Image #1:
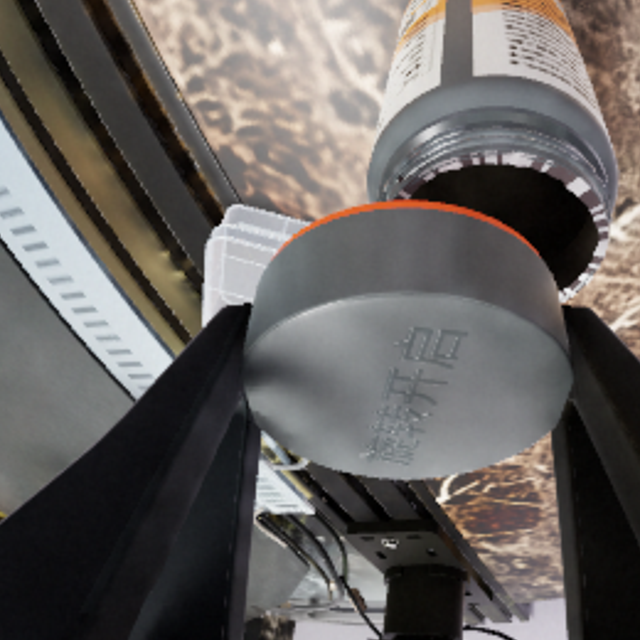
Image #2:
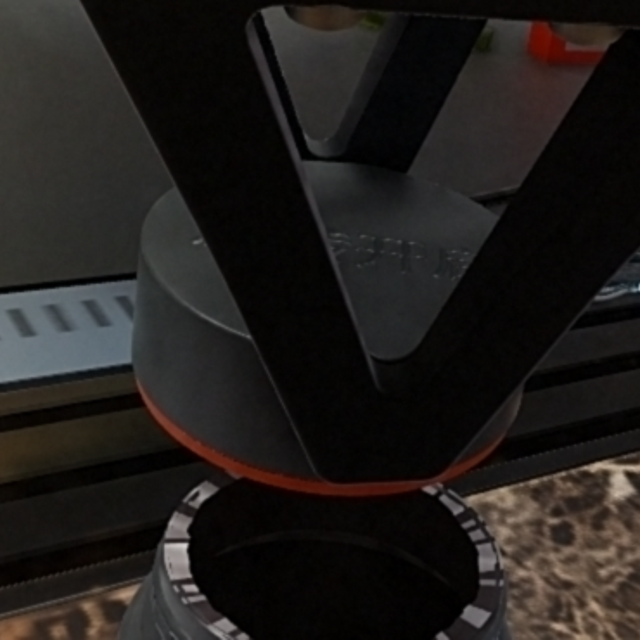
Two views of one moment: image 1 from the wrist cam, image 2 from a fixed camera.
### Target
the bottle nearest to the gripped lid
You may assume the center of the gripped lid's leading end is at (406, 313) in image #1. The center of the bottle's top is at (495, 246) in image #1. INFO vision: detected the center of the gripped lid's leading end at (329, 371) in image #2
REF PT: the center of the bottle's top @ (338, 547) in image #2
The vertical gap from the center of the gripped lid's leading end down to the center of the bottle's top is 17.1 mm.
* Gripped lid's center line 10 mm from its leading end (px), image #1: (406, 360)
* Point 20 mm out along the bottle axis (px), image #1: (497, 328)
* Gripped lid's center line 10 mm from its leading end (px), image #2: (340, 308)
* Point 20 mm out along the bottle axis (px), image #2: (358, 415)
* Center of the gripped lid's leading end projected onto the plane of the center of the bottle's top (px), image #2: (314, 477)
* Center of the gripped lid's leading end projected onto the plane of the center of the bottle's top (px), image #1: (414, 246)
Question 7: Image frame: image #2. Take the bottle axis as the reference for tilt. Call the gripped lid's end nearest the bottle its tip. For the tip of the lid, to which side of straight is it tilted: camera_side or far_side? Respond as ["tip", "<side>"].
["tip", "far_side"]
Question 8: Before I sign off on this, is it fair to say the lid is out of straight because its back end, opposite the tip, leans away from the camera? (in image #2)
No
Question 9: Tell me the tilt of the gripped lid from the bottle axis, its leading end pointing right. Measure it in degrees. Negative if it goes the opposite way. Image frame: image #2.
-1.0
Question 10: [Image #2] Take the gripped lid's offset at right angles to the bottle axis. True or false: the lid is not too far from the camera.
False
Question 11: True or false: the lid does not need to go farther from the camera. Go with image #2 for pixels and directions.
True
